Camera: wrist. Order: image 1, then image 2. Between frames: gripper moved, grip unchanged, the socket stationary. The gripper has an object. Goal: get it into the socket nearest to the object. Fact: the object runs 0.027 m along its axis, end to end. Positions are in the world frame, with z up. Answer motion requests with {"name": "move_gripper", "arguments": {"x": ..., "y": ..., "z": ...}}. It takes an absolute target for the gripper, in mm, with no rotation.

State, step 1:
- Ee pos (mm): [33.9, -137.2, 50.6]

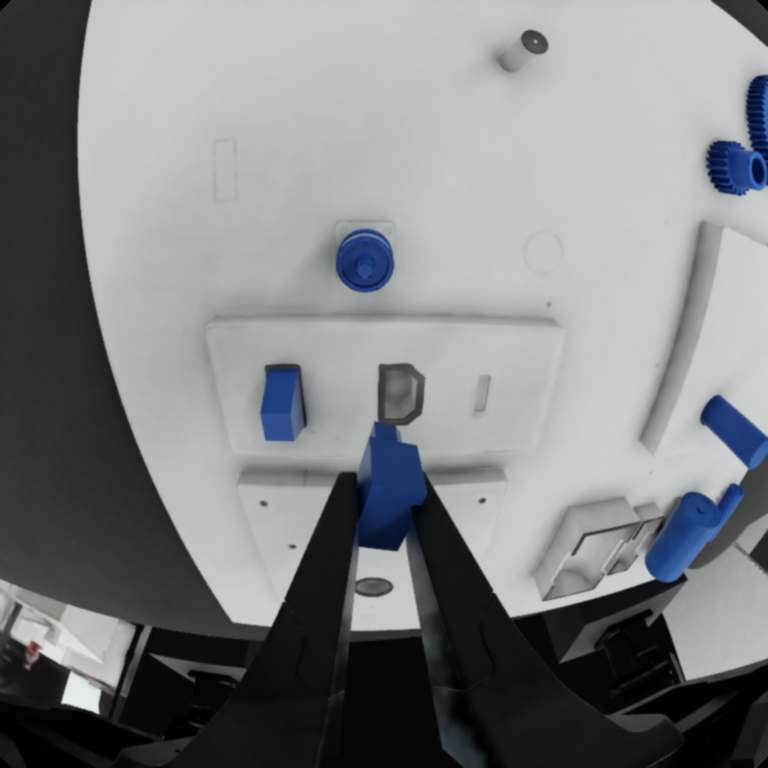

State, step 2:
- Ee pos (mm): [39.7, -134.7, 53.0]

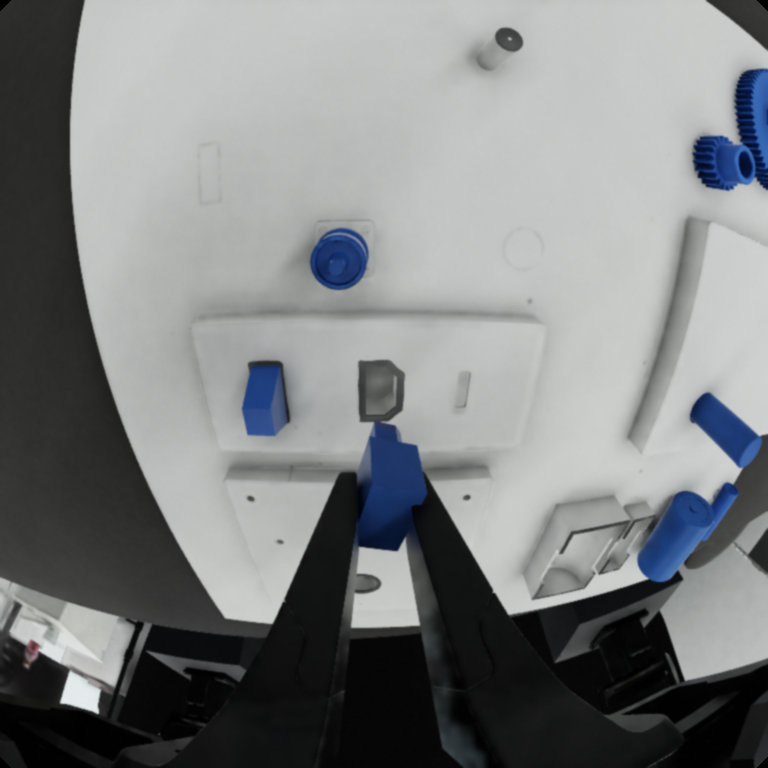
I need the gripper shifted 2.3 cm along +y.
{"name": "move_gripper", "arguments": {"x": 39.7, "y": -111.7, "z": 53.0}}
